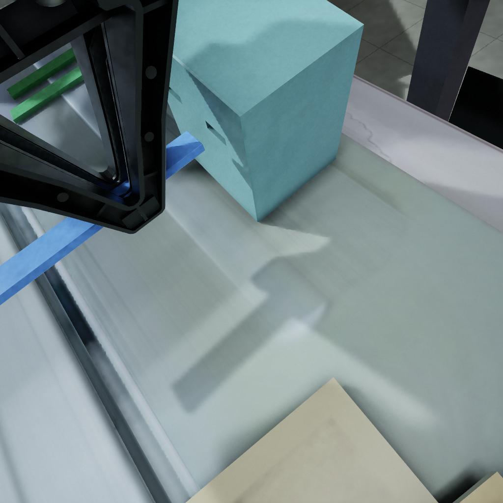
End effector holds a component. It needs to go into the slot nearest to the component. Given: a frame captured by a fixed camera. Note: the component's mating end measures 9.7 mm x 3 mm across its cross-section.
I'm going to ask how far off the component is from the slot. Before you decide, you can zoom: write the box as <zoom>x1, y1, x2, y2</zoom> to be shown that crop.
<zoom>140, 80, 240, 180</zoom>
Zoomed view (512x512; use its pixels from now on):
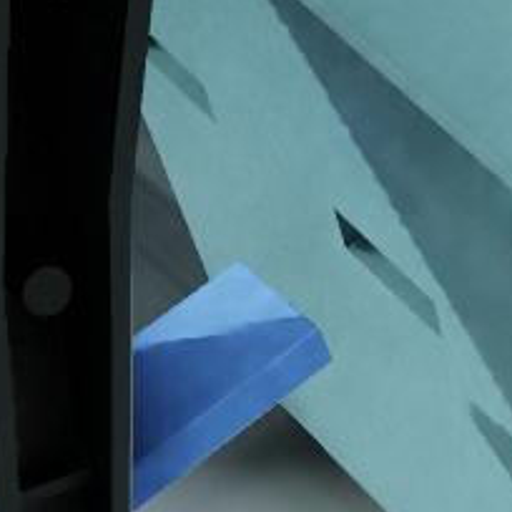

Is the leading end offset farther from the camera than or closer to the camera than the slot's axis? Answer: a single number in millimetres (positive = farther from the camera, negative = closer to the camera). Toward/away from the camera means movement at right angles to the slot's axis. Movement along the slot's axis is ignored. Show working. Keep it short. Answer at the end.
Leading end at (287, 309), slot at (388, 273)
Gap along the axis ≈ 7.2 mm
Pushed straight in, it lands at (374, 244)
Its miss has a component of 5.4 px closer to the camera
Scale that way ≈ 4.51 px/mm
Offset = 5.4 / 4.51 = 1.2 mm
Answer: -1.2

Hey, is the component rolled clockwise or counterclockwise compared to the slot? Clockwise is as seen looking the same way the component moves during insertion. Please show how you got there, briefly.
Across its leading end, its midline runs from (279, 291) to (294, 326)
Matched to the slot, that would run from (282, 293) to (292, 324)
So it's rolled about 11° counterclockwise
Answer: counterclockwise

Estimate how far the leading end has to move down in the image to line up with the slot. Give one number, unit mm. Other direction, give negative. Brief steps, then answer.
Leading end at (287, 309), slot at (388, 273)
Gap along the axis ≈ 7.2 mm
Pushed straight in, it lands at (374, 244)
Its miss has a component of 32.0 px up in the image
Scale that way ≈ 16.32 px/mm
Offset = 32.0 / 16.32 = 2.0 mm
Answer: +2.0

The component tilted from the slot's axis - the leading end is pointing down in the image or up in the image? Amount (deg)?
0 deg

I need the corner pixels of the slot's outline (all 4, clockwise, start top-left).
(333, 207), (434, 302), (443, 340), (345, 247)

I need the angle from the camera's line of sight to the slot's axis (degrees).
73

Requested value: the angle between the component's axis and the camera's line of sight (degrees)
75

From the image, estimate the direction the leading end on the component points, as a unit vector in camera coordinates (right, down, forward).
[0.75, -0.63, 0.19]

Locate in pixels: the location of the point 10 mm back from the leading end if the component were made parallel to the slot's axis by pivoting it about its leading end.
(162, 401)

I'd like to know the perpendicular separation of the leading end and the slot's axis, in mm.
2.3
